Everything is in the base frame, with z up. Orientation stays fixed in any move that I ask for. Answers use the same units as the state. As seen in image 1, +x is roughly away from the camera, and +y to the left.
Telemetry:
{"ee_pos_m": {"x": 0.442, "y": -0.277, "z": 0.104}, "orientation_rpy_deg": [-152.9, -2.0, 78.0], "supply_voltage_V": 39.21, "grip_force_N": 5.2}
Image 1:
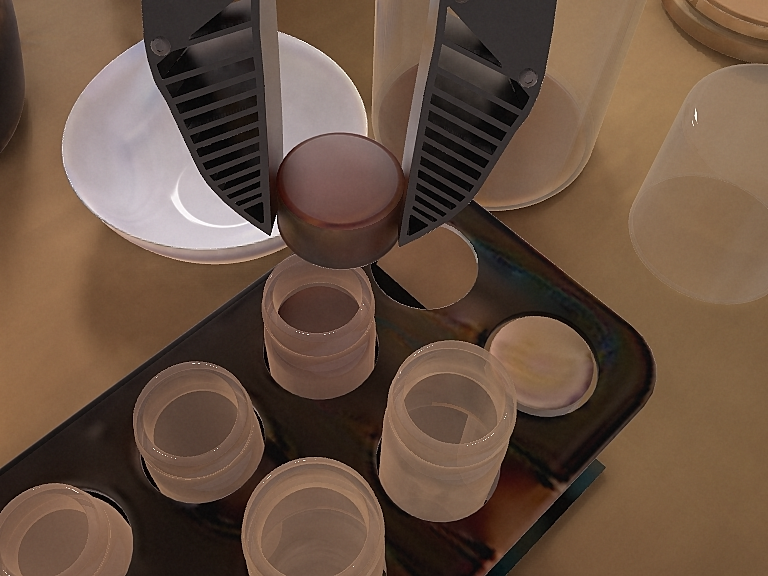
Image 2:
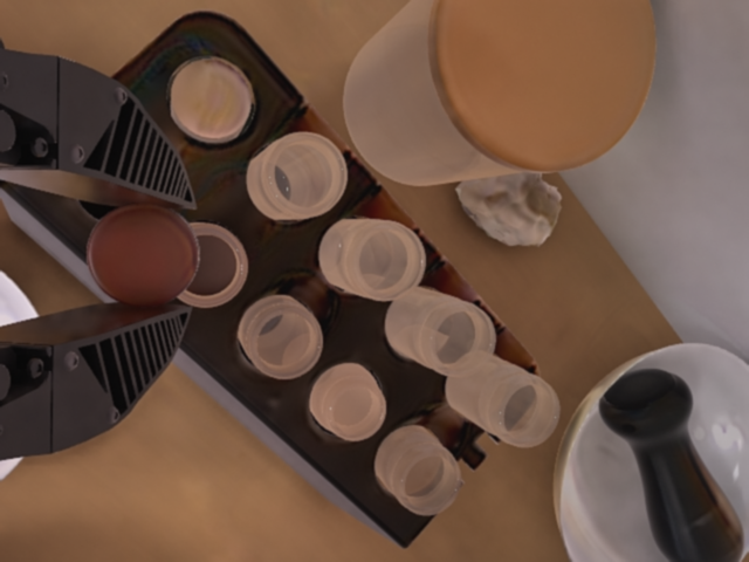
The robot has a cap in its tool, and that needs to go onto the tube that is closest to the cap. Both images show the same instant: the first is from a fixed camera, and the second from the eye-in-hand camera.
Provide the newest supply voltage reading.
39.21 V

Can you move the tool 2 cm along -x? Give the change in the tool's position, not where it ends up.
{"x": -0.020, "y": 0.000, "z": 0.000}
